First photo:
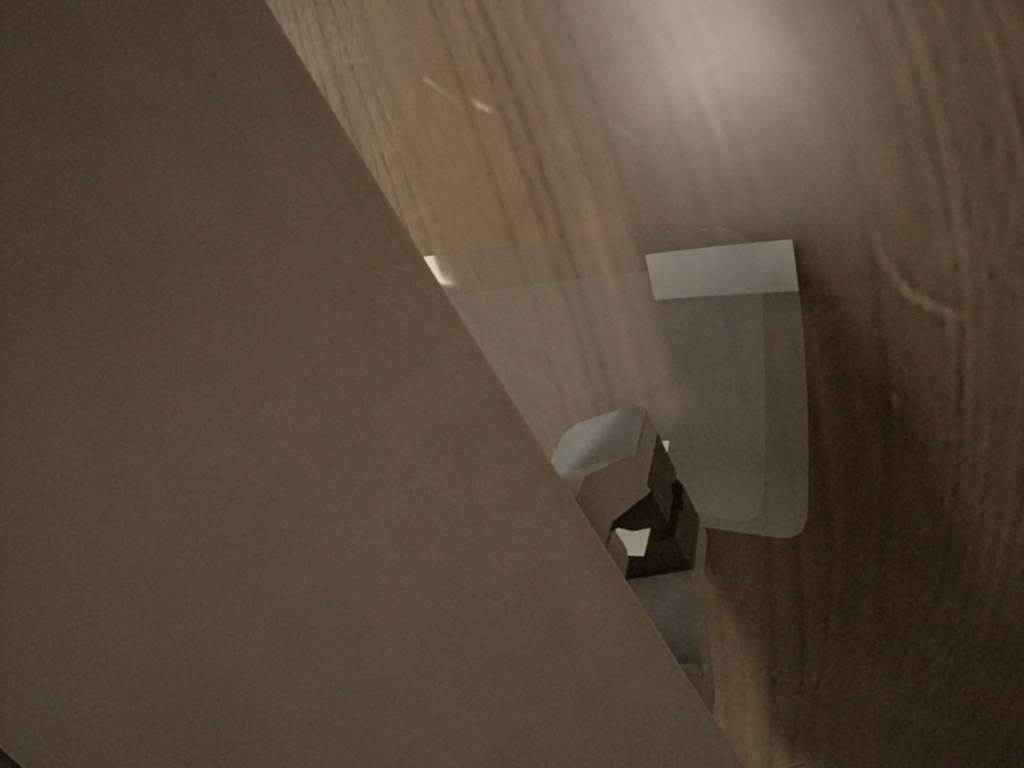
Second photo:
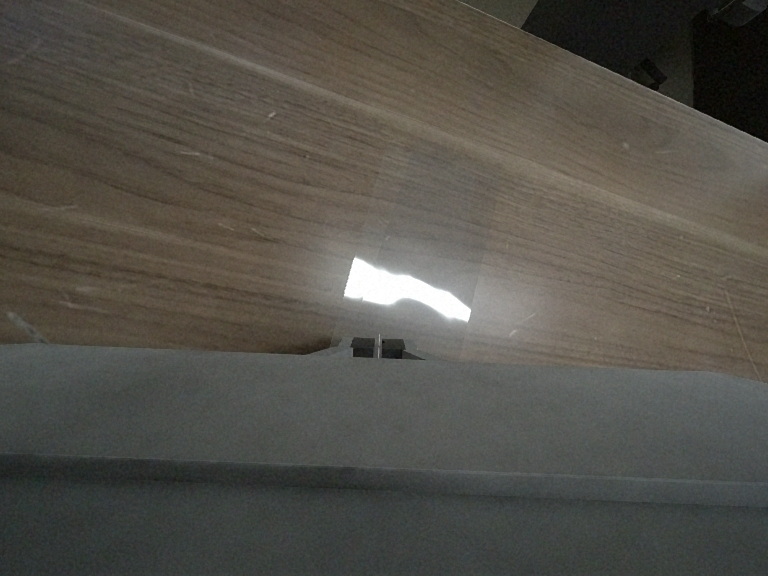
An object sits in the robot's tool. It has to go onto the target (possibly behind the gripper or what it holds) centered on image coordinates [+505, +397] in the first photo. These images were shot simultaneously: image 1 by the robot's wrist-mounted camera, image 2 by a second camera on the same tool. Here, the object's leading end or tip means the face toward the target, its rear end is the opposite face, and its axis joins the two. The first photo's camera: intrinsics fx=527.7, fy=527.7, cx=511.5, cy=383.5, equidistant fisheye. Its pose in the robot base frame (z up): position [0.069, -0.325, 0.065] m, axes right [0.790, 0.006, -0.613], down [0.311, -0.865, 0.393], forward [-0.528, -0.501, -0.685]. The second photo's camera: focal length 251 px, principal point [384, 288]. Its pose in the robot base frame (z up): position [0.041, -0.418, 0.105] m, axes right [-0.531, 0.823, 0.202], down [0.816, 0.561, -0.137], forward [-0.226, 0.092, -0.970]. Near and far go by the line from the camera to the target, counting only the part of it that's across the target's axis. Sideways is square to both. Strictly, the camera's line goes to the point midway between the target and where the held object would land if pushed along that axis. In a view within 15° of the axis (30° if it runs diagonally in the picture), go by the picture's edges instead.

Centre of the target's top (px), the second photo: [408, 274]

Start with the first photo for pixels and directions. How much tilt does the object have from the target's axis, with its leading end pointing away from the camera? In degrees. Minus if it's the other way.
-1
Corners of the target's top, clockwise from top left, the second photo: [386, 139], [481, 175], [433, 428], [312, 405]
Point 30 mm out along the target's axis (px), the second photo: [428, 261]
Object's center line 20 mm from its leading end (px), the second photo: [445, 257]
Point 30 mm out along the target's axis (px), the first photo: [423, 451]

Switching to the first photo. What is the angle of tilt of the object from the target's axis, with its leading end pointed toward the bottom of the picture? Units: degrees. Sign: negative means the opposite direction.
1
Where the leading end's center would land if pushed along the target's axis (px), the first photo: [476, 362]
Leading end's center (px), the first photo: [470, 365]
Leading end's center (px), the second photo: [429, 267]

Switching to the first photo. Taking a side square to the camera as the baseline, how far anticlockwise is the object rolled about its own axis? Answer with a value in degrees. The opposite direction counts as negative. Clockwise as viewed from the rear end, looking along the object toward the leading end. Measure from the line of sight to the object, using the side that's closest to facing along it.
-22

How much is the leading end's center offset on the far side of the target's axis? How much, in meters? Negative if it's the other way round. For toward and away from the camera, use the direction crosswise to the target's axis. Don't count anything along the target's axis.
0.0025

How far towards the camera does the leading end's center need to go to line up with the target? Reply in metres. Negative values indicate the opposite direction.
0.0025
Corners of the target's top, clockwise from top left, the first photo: [324, 308], [793, 237], [808, 542], [380, 466]
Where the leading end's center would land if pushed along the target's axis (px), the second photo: [427, 268]

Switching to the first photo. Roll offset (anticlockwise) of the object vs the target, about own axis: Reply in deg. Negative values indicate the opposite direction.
-4

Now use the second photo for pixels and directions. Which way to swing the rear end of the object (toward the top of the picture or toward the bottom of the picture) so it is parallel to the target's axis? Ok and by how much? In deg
0 degrees
